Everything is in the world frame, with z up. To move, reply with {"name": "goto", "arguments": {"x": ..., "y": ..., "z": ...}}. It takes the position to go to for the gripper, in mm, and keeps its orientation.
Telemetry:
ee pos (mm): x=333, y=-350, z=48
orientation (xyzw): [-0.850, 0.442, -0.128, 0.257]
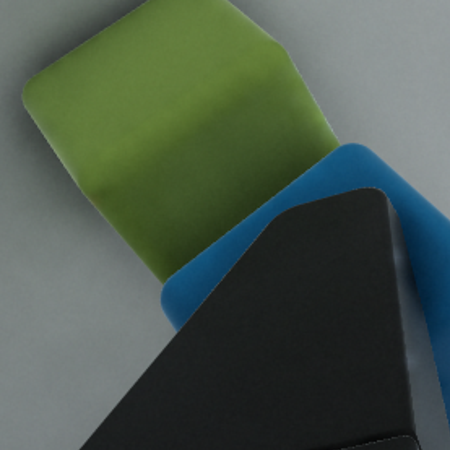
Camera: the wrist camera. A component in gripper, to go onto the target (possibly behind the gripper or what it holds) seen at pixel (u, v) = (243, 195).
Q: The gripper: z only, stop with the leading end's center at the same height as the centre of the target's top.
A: {"name": "goto", "arguments": {"x": 333, "y": -350, "z": 37}}
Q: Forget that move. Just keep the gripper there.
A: {"name": "goto", "arguments": {"x": 333, "y": -350, "z": 48}}
